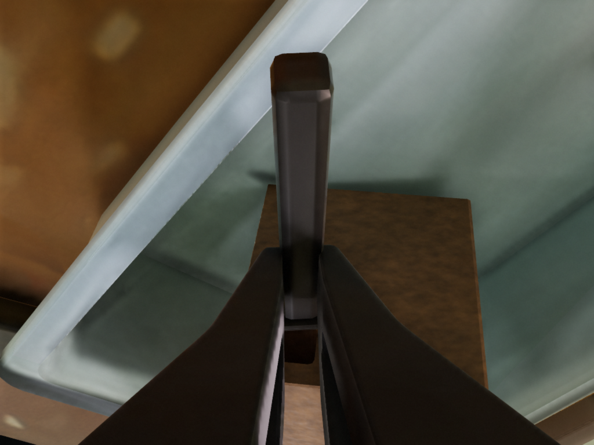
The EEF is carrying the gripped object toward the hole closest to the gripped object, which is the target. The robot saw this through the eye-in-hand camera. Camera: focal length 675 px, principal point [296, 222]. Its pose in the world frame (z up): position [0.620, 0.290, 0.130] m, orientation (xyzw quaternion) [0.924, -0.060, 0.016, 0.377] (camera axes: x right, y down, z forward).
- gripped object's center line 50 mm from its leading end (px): [290, 168]

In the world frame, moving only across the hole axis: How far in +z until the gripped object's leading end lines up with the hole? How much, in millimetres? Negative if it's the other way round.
3.4

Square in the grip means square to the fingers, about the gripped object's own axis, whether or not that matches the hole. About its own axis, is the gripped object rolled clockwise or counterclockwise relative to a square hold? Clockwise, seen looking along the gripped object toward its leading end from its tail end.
counterclockwise
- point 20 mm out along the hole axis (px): [282, 274]

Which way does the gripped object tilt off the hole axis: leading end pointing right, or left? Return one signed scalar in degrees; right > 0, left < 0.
0
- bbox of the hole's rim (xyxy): [249, 320, 318, 364]

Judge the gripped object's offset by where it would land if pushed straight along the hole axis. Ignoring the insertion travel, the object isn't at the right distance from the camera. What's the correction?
Bring it closer to the camera.

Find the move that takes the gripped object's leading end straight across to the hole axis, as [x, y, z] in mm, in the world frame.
[-1.9, 0.2, 3.4]
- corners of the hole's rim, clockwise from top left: [257, 320], [318, 325], [313, 364], [249, 358]

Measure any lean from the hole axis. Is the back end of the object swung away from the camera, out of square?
No

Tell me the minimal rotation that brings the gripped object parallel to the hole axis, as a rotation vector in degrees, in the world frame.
[-16, 1, -1]

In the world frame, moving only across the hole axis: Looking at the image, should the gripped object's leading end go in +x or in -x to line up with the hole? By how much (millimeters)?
-x, 1.9 mm

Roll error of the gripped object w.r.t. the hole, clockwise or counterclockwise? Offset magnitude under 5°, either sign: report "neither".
counterclockwise

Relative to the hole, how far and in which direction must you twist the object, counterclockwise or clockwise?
Twist it 10° clockwise.
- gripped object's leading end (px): [293, 313]
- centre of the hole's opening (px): [284, 341]
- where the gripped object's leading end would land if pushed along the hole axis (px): [293, 327]
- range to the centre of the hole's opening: 13.6 cm
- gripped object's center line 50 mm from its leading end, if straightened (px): [290, 98]
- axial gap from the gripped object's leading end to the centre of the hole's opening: 4.6 mm
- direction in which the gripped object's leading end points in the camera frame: [0.00, 0.50, 0.86]
